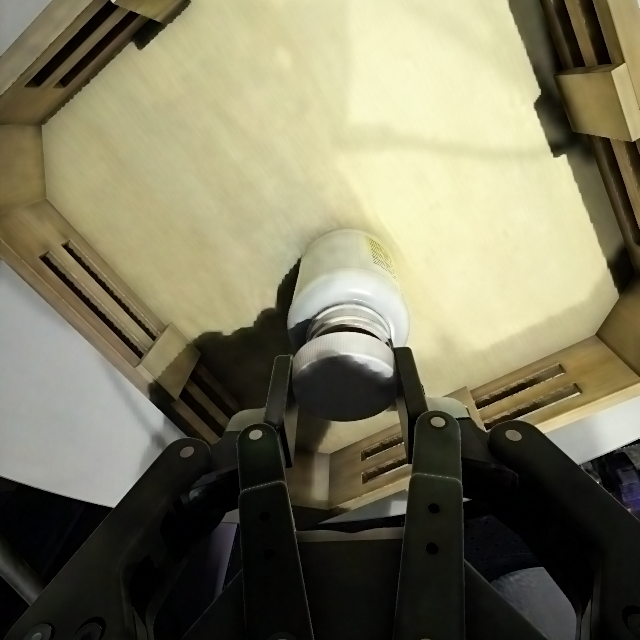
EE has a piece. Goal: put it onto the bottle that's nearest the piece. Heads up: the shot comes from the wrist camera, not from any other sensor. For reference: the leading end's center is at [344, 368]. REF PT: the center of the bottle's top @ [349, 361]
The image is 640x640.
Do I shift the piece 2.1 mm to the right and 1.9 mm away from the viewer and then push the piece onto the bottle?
Not yet. Tilt the piece's tail end 15 degrees toward the viewer, pivoting on its leading end. Then make that move, and guide it straight on.

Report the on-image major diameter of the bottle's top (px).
86 px

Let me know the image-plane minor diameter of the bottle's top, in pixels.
71 px

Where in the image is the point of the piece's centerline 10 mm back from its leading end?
[345, 389]

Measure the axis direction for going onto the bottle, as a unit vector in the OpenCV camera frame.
[0.04, -0.47, 0.88]

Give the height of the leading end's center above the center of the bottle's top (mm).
8.1 mm

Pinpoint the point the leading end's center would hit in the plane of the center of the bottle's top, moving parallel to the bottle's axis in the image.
[344, 357]
